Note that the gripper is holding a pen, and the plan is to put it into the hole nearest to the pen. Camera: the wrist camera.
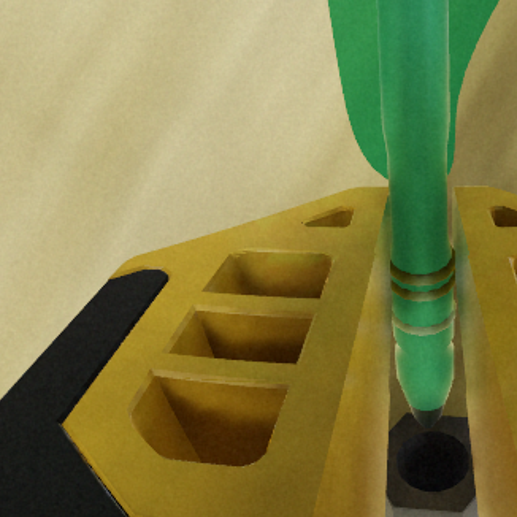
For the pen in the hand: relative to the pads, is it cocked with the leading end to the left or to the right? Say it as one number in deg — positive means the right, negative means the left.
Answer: 0
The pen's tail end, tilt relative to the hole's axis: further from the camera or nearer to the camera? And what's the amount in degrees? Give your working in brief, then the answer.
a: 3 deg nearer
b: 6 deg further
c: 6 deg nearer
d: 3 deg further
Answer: Leading end at (428, 425)
50 mm back along its center line: (418, 202)
If it were straight, that would be at (421, 228)
The difference has a component of 27.4 px further from the camera
At about 5.65 px/mm, that's 27.4 / 5.65 = 4.8 mm
Its tail end leans asin(4.8 / 50) = 6° that way, so its leading end points nearer to the camera
Answer: b
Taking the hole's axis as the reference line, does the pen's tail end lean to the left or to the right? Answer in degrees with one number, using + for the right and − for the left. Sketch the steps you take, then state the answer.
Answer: Leading end at (428, 425)
50 mm back along its center line: (418, 202)
If it were straight, that would be at (421, 228)
The difference has a component of 2.9 px to the left
At about 8.19 px/mm, that's 2.9 / 8.19 = 0.4 mm
Its tail end leans asin(0.4 / 50) = 0° that way
Answer: 0
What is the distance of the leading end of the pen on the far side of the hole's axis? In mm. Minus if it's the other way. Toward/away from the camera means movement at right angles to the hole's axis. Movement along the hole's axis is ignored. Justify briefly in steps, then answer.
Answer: Leading end at (428, 425), hole at (432, 461)
Gap along the axis ≈ 6.3 mm
Pushed straight in, it lands at (428, 441)
Its miss has a component of 19.7 px further from the camera
Scale that way ≈ 4.86 px/mm
Offset = 19.7 / 4.86 = 4.1 mm
Answer: 4.1
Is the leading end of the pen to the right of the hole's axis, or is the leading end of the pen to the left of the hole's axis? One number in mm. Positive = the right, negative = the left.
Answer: -0.6
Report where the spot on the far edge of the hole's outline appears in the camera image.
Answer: (431, 431)
